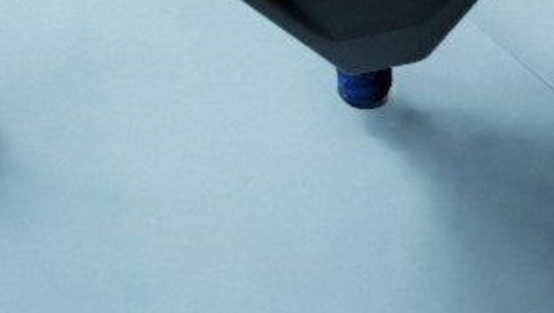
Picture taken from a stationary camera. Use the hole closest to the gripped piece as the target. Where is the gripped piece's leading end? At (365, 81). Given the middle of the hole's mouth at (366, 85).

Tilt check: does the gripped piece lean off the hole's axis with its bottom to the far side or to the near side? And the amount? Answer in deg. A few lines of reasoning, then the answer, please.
If it were straight, the gripped piece would be seen about 37° from end-on
It's seen about 30° from end-on
Its back end leans 37 - 30 = 7° to the near side, so its bottom points to the far side
Answer: 7° to the far side

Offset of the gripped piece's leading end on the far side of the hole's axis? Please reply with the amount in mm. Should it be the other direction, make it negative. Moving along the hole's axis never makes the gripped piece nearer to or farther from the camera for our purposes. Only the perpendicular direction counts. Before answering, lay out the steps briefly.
Bottom at (365, 81), hole at (366, 85)
Gap along the axis ≈ 6.6 mm
Pushed straight in, it lands at (366, 106)
Its miss has a component of 20.8 px to the near side
Scale that way ≈ 5.08 px/mm
Offset = 20.8 / 5.08 = 4.1 mm
Answer: -4.1

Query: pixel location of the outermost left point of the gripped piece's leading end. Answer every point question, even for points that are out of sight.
(337, 82)

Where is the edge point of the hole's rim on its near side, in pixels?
(367, 108)

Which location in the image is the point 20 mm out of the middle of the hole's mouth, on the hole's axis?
(363, 2)

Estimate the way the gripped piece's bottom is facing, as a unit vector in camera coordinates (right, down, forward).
[-0.05, 0.53, 0.85]

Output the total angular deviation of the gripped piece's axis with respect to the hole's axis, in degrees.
8
